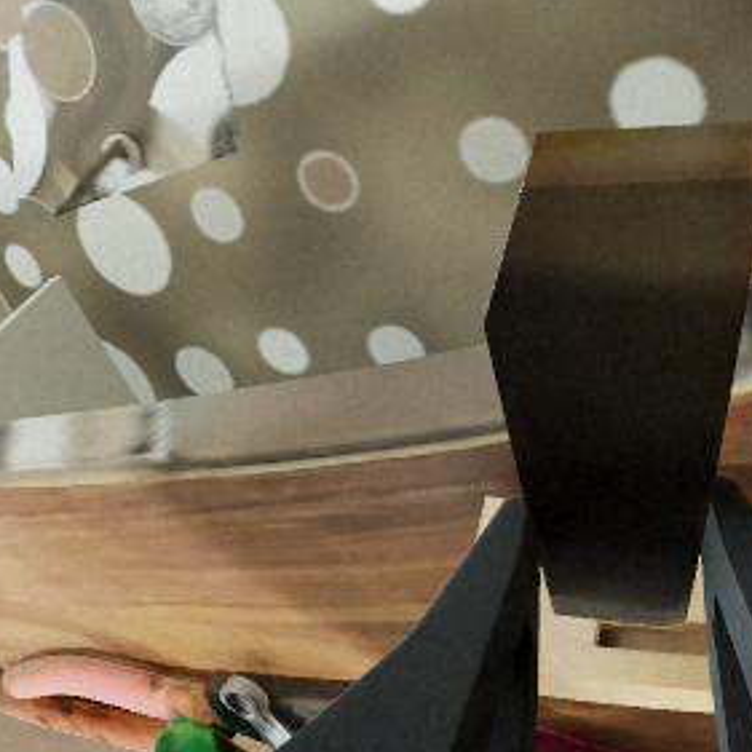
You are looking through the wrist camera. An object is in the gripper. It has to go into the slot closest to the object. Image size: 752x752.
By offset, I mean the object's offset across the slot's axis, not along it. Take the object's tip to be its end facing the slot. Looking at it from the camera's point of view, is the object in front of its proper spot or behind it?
front
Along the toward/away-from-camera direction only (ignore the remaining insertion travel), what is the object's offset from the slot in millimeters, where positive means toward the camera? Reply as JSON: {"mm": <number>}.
{"mm": 5}
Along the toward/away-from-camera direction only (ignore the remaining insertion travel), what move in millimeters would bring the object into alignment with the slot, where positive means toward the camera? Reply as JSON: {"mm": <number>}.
{"mm": -5}
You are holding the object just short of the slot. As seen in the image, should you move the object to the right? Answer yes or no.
Yes
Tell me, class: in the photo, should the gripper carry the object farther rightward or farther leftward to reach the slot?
It should carry it farther rightward.
